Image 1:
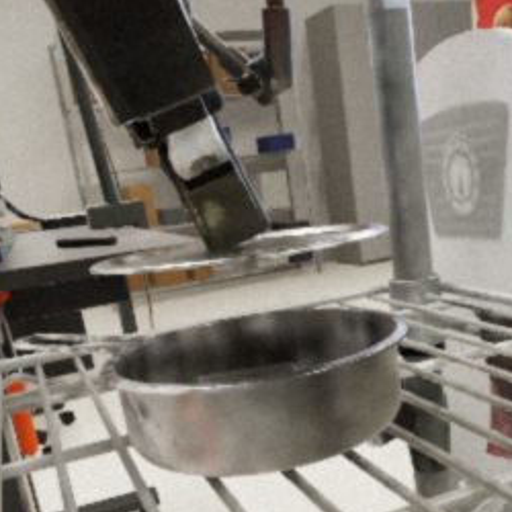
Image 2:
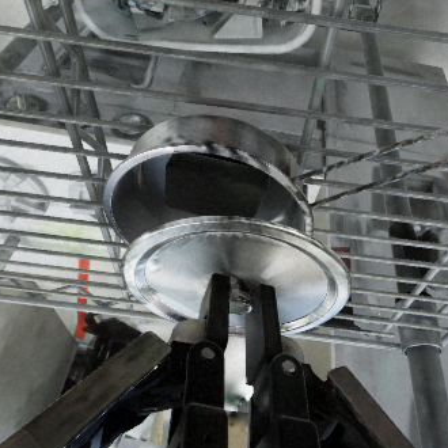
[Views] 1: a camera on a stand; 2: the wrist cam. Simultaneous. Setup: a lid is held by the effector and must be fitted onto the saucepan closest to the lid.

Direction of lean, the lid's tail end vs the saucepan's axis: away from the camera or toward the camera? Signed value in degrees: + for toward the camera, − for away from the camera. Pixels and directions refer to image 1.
-1
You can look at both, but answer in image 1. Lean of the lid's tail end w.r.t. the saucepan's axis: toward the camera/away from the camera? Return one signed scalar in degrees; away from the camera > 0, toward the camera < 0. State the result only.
1
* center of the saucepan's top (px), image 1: (256, 339)
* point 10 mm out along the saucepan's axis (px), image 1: (251, 309)
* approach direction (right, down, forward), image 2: [0.08, -0.78, 0.63]
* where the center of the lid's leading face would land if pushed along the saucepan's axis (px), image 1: (255, 328)
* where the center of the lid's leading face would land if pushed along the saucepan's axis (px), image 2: (243, 238)
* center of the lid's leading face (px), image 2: (236, 286)
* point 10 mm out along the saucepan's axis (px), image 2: (205, 244)
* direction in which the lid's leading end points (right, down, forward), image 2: [0.06, -0.78, 0.62]
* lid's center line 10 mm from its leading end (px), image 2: (234, 306)
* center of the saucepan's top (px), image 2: (208, 227)
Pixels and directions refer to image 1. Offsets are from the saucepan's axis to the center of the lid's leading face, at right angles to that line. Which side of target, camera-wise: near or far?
Far.
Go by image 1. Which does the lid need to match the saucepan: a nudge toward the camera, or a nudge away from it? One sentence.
It needs a nudge toward the camera.
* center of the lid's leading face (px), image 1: (243, 251)
